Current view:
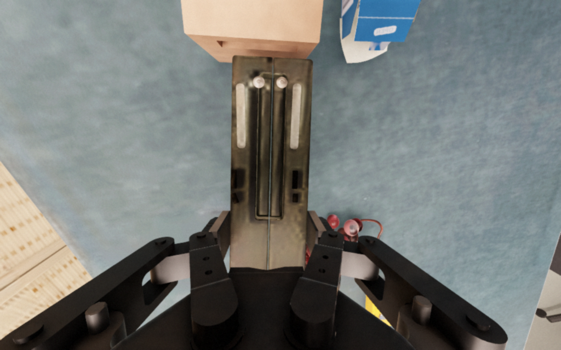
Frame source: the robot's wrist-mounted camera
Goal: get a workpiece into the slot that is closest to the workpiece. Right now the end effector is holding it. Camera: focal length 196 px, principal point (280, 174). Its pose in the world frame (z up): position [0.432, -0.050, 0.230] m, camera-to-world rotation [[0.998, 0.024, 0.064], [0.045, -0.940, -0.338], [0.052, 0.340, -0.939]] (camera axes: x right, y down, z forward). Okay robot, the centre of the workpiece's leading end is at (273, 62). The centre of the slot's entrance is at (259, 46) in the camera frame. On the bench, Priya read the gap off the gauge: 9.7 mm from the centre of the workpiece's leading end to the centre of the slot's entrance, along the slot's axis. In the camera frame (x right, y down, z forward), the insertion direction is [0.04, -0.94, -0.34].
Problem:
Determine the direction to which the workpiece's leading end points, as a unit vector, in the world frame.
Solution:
[0.00, 0.96, -0.28]
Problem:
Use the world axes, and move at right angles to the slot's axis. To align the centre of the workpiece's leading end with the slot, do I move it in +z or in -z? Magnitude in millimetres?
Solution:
Hard to tell from this view: probably between 12.0 mm -z and 1.0 mm -z. A closer look or another angle would help.
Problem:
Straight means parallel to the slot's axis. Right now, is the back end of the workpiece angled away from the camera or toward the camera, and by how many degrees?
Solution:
Toward the camera, 16.2 degrees
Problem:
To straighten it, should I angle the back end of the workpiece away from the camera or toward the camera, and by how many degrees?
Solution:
Away from the camera, 16.2 degrees
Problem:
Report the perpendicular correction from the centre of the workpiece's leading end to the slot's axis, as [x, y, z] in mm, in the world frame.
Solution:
[-10.1, 0.0, -2.6]
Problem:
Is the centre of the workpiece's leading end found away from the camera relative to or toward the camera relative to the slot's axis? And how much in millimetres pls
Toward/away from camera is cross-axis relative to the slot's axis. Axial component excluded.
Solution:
Unclear from this view: probably between 9.0 mm toward and 2.0 mm away. A closer look or another angle would help.
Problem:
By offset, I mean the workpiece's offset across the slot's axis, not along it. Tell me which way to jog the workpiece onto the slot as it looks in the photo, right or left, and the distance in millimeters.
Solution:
Left, 10.0 millimeters
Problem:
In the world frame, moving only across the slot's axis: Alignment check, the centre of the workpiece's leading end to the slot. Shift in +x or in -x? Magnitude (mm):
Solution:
-x, 10.1 mm
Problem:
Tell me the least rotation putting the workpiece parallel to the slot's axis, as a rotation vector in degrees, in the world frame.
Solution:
[16, 0, 0]
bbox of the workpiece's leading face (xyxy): [231, 54, 313, 69]
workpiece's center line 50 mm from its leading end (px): (271, 132)
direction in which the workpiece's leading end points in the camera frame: [0.03, -1.00, -0.06]
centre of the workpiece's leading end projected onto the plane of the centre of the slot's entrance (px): (273, 46)
